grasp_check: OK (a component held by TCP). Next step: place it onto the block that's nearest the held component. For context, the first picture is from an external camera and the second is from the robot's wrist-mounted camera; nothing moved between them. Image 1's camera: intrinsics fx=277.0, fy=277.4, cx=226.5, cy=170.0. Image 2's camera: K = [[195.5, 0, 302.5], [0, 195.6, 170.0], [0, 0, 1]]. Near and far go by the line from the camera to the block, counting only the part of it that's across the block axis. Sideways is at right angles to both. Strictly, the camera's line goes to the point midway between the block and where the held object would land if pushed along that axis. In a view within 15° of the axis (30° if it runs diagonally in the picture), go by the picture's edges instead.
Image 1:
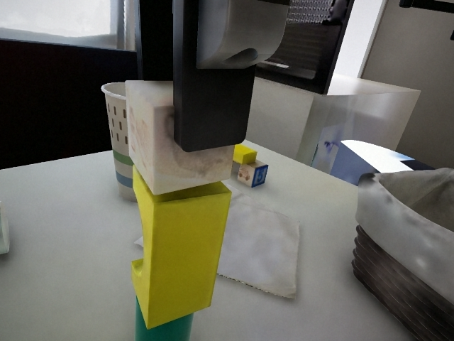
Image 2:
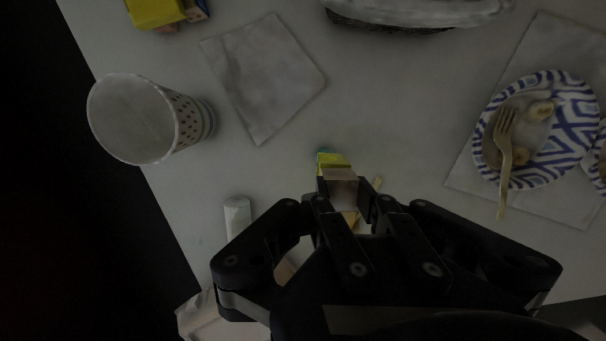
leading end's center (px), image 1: (178, 167)
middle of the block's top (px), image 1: (180, 177)
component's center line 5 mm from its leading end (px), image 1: (178, 155)
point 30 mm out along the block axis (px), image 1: (188, 98)
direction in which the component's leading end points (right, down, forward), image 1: [-0.12, 0.86, 0.49]
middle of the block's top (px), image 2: (334, 179)
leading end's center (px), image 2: (334, 182)
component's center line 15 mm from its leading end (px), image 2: (337, 188)
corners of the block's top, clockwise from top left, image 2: (319, 163), (351, 164), (347, 194), (317, 192)
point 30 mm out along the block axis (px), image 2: (338, 190)
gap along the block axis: 0.005 m
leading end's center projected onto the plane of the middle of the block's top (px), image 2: (334, 180)
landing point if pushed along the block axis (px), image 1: (177, 178)
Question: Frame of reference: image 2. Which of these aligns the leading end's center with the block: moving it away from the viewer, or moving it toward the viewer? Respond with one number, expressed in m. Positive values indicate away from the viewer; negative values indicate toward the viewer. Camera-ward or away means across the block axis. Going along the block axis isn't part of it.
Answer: -0.002
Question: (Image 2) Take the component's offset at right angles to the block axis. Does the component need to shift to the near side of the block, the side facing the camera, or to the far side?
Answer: near
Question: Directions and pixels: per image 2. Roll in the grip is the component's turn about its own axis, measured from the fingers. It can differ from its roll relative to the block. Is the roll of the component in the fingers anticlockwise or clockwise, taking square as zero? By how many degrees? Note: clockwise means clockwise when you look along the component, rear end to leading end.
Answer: anticlockwise, 0.3°
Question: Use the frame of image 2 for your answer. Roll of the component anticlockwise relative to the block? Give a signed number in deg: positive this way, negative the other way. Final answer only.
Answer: +2.8
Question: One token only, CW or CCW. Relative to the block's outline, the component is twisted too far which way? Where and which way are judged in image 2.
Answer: CCW
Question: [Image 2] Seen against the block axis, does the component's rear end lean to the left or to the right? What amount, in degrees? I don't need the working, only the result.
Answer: right, 1.4°
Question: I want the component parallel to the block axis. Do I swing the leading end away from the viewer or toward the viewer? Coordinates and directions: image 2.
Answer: away
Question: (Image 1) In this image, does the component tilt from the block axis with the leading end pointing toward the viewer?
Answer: no
